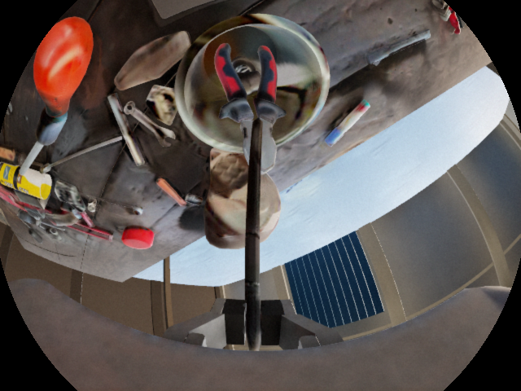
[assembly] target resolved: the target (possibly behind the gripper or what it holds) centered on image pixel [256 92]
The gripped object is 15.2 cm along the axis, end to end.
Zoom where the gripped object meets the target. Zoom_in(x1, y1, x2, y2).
zoom_in(140, 0, 410, 270)
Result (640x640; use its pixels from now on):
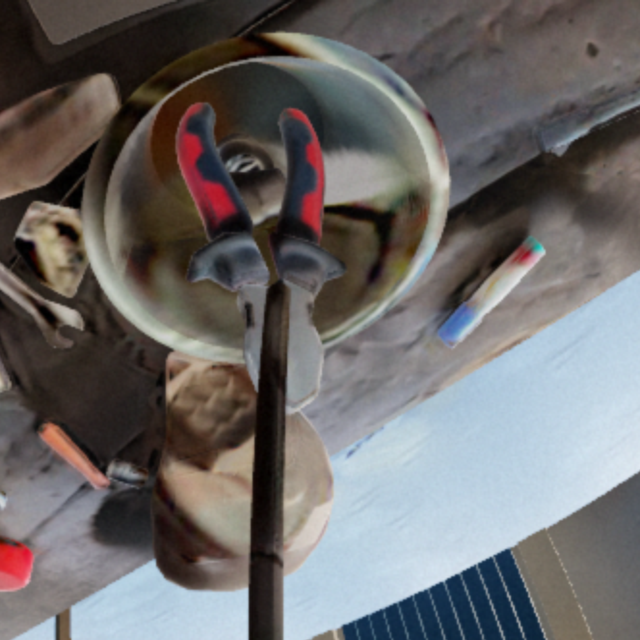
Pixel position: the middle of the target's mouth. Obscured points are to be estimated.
(274, 220)
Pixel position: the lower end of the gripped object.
(278, 292)
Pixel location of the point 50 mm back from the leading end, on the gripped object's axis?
(274, 436)
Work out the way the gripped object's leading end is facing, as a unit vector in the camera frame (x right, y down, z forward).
[0.01, -0.92, 0.40]
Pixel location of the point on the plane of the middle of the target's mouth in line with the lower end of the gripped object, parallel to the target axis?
(276, 285)
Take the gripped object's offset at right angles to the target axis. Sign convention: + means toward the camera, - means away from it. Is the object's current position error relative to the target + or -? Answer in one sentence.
The error is -.
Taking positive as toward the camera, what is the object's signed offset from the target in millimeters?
-21.8 mm
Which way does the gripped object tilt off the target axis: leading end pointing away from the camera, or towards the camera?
towards
